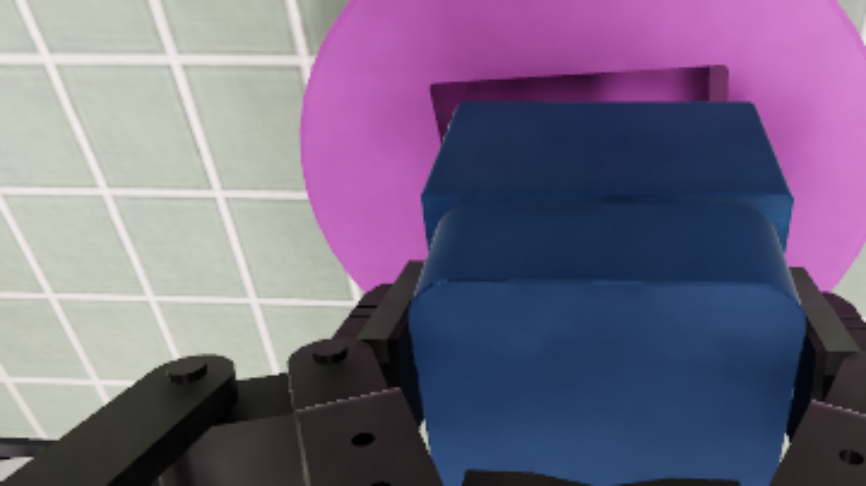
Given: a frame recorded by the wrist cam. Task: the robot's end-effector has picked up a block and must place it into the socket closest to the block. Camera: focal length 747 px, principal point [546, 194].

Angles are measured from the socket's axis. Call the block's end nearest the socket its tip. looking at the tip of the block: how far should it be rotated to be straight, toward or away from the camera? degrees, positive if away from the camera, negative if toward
-4°
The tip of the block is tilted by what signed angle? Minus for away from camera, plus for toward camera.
-4°
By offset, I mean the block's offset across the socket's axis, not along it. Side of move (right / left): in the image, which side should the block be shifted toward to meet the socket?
Left
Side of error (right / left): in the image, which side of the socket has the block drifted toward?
Right
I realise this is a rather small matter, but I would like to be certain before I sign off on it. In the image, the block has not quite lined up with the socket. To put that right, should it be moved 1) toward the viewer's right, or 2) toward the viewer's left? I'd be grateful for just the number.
2
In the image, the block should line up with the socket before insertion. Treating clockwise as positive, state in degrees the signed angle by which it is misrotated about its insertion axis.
+4°
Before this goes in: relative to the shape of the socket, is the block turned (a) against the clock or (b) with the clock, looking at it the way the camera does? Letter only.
b
